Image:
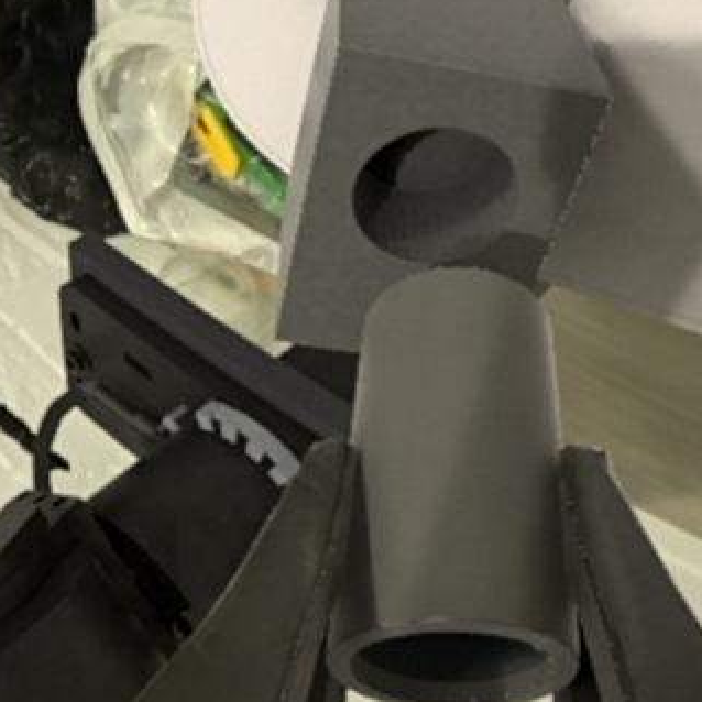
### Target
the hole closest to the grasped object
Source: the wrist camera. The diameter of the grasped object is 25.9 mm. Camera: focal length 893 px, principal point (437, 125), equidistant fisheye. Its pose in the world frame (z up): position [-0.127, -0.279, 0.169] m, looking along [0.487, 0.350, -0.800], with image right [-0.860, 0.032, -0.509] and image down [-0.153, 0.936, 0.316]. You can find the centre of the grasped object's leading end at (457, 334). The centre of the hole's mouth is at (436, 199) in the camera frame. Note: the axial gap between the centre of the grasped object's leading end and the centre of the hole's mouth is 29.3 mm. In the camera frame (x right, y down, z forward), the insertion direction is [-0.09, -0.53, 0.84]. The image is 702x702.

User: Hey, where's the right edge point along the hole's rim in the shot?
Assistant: (520, 185)

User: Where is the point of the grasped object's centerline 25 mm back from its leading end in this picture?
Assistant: (455, 481)

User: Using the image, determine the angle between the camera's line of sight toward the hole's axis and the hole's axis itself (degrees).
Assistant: 37

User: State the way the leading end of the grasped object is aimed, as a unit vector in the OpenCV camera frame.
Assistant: [0.02, -0.54, 0.84]

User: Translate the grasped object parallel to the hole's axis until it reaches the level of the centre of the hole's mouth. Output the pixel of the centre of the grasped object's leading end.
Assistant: (437, 207)

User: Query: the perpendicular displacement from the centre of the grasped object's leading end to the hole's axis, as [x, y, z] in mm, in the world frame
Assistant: [-0.1, -1.7, 0.4]

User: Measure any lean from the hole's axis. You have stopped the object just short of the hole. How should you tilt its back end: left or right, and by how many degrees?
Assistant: Right, 7°

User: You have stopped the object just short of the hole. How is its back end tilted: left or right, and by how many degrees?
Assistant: Left, 7°

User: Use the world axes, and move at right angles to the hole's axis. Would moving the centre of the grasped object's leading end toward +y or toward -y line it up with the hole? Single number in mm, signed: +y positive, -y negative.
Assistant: -1.7

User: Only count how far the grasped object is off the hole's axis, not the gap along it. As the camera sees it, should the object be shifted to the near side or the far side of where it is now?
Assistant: the near side

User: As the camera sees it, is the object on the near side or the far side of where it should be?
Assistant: the far side

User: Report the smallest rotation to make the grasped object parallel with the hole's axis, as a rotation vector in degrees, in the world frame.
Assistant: [-1, -7, 1]
